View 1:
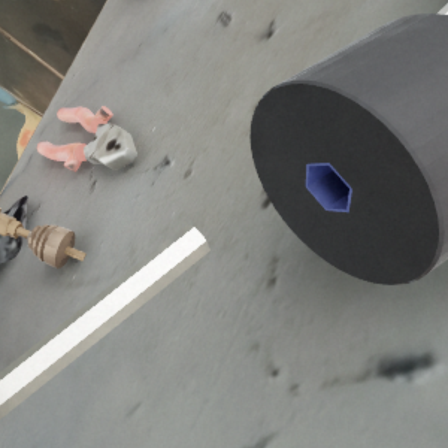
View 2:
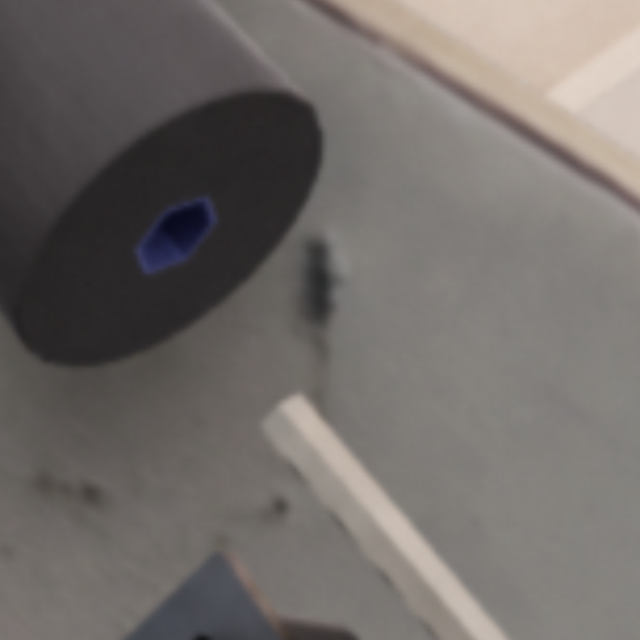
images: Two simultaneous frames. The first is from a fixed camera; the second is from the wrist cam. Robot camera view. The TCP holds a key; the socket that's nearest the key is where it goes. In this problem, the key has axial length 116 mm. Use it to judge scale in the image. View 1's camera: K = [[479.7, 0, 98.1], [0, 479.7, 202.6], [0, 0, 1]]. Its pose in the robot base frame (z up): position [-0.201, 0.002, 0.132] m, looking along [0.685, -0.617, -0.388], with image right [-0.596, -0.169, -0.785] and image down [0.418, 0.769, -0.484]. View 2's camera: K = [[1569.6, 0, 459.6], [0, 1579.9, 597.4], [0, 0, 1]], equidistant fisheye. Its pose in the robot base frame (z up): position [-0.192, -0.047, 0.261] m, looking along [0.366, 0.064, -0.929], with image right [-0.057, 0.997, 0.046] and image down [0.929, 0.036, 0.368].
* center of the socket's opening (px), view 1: (327, 187)
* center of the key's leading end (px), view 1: (199, 237)
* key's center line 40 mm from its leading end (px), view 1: (46, 361)
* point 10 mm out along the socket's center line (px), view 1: (291, 210)
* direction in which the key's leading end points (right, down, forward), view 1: [0.78, -0.61, 0.12]
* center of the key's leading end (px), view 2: (279, 412)
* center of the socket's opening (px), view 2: (176, 235)
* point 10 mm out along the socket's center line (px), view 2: (219, 286)
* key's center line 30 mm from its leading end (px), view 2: (437, 597)
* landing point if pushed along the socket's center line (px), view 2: (142, 246)
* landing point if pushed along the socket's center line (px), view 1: (310, 167)

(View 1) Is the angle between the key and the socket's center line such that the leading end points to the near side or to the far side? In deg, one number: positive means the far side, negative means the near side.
-6

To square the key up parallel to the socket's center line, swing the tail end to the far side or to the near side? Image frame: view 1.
near side

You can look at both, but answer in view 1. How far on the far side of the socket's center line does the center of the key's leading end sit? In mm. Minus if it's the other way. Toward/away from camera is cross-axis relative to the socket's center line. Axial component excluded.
0.6

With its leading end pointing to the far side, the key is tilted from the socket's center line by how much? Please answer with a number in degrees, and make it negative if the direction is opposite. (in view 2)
-9
